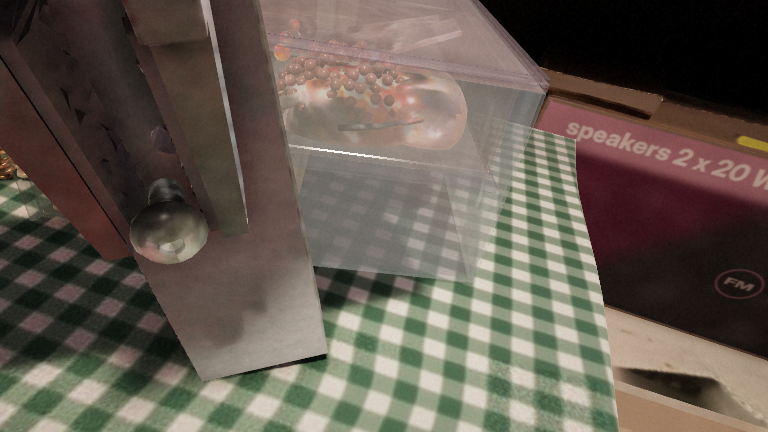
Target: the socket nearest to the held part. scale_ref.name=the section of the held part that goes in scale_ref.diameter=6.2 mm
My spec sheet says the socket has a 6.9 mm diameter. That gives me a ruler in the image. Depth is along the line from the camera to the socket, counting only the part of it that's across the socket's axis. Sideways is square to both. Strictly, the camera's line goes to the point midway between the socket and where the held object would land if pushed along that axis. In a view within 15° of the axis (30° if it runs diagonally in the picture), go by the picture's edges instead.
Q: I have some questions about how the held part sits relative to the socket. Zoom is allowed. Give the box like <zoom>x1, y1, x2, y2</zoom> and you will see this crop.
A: <zoom>70, 100, 280, 310</zoom>
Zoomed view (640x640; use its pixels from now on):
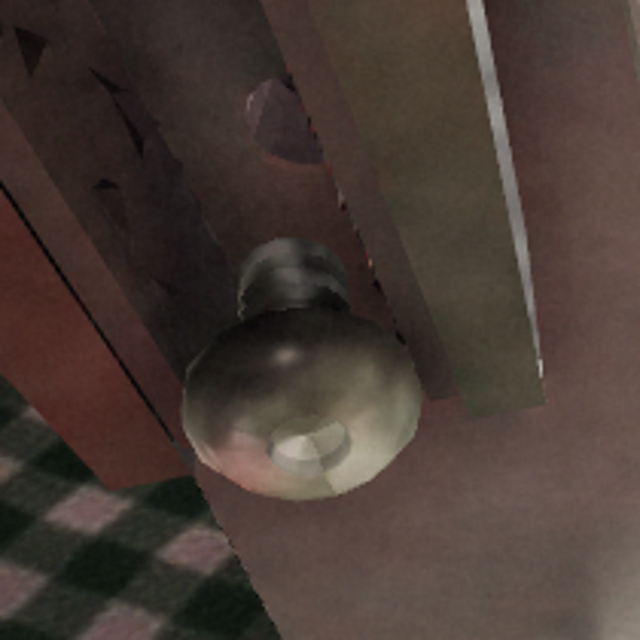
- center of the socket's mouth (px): (301, 120)
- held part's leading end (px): (293, 279)
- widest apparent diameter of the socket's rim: 111 px
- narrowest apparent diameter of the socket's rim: 86 px
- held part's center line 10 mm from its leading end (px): (303, 378)
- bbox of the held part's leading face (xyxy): [237, 238, 347, 319]
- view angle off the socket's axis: 29°
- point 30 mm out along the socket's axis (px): (222, 395)
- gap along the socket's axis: 14.8 mm
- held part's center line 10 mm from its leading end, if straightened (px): (268, 380)
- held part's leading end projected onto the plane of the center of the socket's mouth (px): (323, 160)
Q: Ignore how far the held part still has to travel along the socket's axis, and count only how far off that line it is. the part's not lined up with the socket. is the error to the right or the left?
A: to the right
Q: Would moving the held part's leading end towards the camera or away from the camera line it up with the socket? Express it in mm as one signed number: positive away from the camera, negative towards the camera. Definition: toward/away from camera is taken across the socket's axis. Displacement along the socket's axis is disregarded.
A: -2.6
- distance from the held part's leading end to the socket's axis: 3.3 mm
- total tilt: 10°
